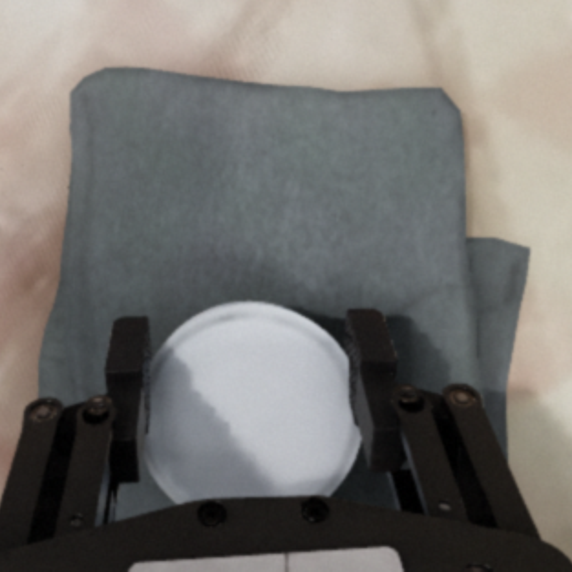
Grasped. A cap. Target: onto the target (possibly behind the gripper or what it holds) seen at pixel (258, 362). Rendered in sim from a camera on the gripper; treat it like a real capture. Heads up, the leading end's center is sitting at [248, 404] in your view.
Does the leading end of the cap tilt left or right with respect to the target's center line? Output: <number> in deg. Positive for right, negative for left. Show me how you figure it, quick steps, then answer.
Leading end at [248, 404]
10 mm back along its center line: [250, 417]
If it were straight, that would be at [238, 419]
The difference has a component of 11.6 px right
At about 4.36 px/mm, that's 11.6 / 4.36 = 2.7 mm
Its tail end leans asin(2.7 / 10) = 16° that way, so its leading end points left
Answer: -16
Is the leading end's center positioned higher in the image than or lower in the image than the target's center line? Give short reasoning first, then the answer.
Leading end at [248, 404], target at [258, 362]
Gap along the axis ≈ 15.5 mm
Pushed straight on, it lands at [261, 383]
Its miss has a component of 20.5 px down in the image
Scale that way ≈ 3.76 px/mm
Offset = 20.5 / 3.76 = 5.5 mm
Answer: Lower
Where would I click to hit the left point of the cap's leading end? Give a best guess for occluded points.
[143, 403]
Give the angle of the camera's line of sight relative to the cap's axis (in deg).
17°
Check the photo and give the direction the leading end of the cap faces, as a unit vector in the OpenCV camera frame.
[-0.03, -0.05, 1.00]
